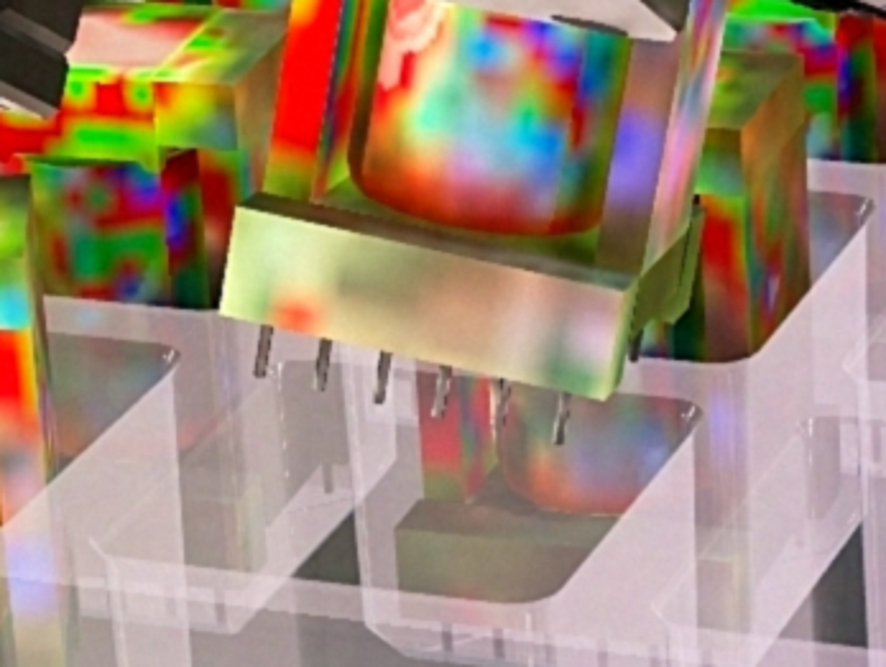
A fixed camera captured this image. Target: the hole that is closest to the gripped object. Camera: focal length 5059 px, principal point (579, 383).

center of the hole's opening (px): (402, 475)
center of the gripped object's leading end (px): (451, 368)
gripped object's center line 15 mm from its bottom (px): (480, 194)
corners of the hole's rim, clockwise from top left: (77, 550), (277, 357), (712, 403), (543, 607)
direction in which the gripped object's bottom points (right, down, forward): [-0.17, 0.95, 0.26]
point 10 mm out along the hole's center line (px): (395, 364)
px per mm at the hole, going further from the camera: 5.0
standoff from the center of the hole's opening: 7.7 mm
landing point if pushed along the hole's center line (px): (456, 452)
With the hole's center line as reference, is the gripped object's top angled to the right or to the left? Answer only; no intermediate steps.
right
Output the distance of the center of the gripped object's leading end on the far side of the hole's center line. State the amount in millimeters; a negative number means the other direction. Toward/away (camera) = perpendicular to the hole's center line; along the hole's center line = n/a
+3.9
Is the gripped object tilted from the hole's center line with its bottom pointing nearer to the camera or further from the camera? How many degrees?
nearer, 8 degrees
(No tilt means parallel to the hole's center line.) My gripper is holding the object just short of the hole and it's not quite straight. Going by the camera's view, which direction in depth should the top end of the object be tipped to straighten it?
Toward the camera
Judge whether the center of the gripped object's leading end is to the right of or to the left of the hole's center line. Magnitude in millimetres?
right, 4.6 mm
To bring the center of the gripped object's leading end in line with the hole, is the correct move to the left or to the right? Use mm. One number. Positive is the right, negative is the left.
-4.6
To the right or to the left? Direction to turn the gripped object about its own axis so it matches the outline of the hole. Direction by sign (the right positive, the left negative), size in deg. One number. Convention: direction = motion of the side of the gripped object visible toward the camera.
-8
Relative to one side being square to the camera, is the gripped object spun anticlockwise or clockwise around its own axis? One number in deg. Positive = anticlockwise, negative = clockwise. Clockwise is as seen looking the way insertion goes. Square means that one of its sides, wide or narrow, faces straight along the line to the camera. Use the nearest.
-11
